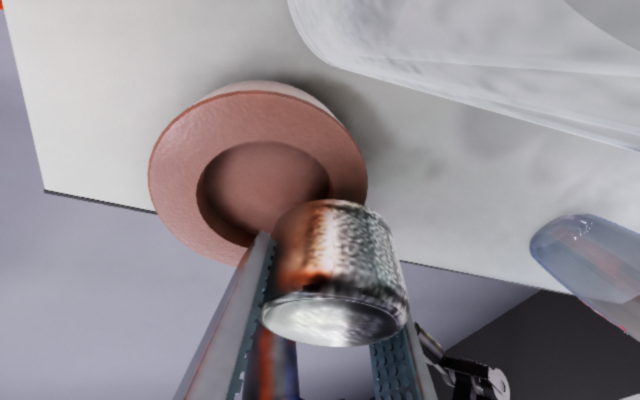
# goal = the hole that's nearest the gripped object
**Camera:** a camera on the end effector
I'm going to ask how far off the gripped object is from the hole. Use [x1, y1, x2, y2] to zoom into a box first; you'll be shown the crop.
[130, 50, 480, 400]
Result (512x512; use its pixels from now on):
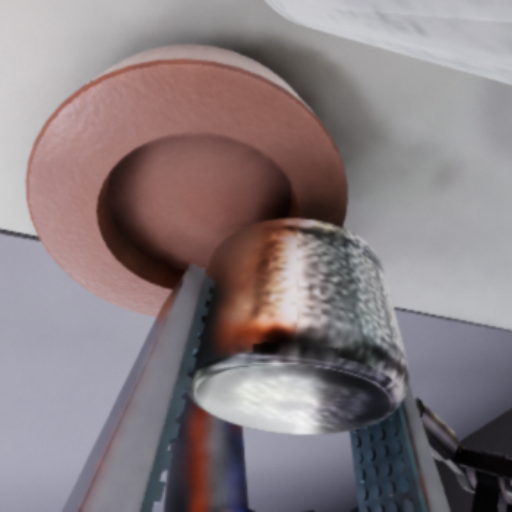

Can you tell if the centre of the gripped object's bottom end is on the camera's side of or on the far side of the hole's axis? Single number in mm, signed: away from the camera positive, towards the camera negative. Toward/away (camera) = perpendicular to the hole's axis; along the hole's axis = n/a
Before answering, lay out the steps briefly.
Leading end at (294, 282), hole at (204, 226)
Gap along the axis ≈ 9.0 mm
Pushed straight in, it lands at (289, 265)
Its miss has a component of 51.6 px away from the camera
Scale that way ≈ 2.08 px/mm
Offset = 51.6 / 2.08 = 24.8 mm
Final answer: 24.8

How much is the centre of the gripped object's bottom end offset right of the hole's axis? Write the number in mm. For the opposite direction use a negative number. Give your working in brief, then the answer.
Leading end at (294, 282), hole at (204, 226)
Gap along the axis ≈ 9.0 mm
Pushed straight in, it lands at (289, 265)
Its miss has a component of 77.2 px right
Scale that way ≈ 2.76 px/mm
Offset = 77.2 / 2.76 = 28.0 mm
Final answer: 28.0

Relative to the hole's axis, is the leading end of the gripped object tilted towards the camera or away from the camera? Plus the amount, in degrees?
towards, 5°

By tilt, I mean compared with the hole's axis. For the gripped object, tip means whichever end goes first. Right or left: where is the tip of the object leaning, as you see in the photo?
right

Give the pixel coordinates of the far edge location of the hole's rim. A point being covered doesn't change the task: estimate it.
(221, 290)

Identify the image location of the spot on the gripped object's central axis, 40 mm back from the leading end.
(291, 402)

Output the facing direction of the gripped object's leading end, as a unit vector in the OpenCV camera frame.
[0.06, -0.66, 0.75]
